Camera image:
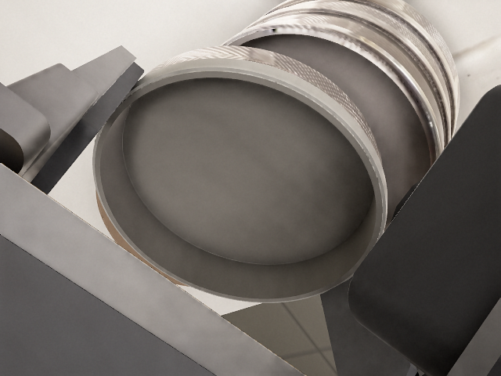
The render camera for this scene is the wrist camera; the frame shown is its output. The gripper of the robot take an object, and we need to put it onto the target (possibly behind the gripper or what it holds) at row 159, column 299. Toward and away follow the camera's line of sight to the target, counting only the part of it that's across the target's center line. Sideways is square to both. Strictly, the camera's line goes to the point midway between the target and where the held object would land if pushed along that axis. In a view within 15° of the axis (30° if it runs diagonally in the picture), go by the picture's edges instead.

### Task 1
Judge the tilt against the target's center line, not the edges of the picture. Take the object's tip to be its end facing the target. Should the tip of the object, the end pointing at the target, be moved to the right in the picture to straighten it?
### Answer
Yes
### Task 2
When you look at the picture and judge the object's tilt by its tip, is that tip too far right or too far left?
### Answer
The tip is too far left.
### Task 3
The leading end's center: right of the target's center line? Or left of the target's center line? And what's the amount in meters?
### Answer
0.009 m left
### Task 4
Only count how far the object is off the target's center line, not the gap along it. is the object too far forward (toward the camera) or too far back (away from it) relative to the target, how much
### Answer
too far back, 6 mm
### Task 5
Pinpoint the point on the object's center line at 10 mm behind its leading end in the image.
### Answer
(236, 197)
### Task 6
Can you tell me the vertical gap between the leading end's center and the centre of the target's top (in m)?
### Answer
0.011
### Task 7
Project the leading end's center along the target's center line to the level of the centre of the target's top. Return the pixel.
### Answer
(262, 152)
